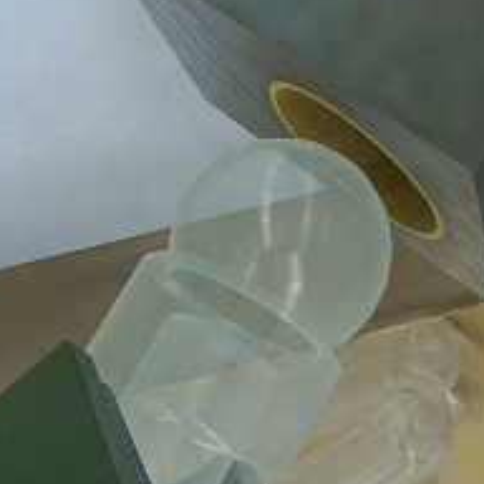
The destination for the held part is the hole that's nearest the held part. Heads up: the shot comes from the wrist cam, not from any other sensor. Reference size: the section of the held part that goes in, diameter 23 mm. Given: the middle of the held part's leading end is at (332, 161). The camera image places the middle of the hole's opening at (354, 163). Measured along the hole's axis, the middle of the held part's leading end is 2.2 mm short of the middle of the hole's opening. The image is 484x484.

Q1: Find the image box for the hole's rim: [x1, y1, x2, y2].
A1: [275, 88, 437, 233]
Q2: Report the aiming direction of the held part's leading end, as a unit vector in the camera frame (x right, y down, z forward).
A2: [0.46, -0.80, 0.37]
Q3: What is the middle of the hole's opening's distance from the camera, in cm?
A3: 10.2 cm
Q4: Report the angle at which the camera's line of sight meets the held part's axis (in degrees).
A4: 67°
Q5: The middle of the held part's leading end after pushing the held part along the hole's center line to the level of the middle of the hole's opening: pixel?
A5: (346, 146)
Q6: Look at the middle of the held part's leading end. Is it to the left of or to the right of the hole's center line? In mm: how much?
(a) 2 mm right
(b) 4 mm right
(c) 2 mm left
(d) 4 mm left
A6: c
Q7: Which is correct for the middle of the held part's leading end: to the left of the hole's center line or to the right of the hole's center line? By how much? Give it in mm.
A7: Left, 2 mm
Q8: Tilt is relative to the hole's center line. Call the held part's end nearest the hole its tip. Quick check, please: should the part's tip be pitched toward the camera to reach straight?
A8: Yes
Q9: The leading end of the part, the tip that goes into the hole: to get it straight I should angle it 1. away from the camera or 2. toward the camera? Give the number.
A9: 2
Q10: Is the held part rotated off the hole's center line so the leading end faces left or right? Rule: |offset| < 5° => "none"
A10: Left
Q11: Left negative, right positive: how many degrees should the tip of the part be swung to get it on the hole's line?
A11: 11°
